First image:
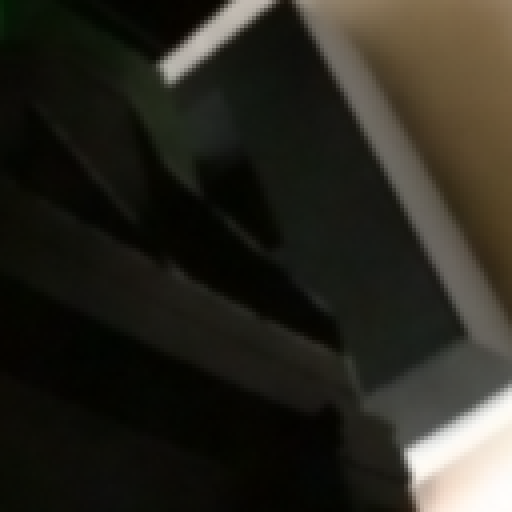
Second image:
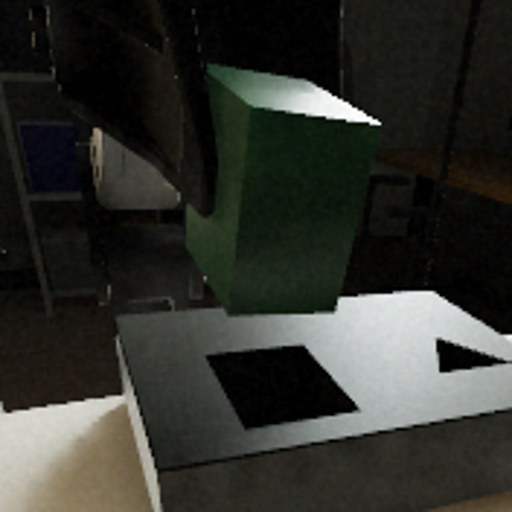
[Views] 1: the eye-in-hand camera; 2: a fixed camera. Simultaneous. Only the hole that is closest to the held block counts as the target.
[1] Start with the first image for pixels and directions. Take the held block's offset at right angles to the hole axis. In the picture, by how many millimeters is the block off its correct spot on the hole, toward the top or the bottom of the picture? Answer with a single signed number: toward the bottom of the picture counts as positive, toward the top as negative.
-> +2 mm
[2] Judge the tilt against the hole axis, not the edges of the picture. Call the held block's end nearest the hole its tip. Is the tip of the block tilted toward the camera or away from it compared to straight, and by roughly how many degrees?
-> Toward the camera, 9.3°
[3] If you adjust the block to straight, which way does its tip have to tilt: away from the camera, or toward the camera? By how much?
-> Away from the camera, 9.3 degrees
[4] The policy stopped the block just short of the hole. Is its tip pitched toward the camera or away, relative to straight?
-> Its tip is pitched toward the camera.
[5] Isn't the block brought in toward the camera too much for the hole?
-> Yes
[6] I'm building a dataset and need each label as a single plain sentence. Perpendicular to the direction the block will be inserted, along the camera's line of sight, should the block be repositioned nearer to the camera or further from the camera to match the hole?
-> It should be repositioned further from the camera.
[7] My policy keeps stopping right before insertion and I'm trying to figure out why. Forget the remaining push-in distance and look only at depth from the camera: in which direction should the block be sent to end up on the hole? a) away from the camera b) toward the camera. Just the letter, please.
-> a
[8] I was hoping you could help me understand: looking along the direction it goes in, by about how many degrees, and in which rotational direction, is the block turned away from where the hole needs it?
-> 2.7° counterclockwise
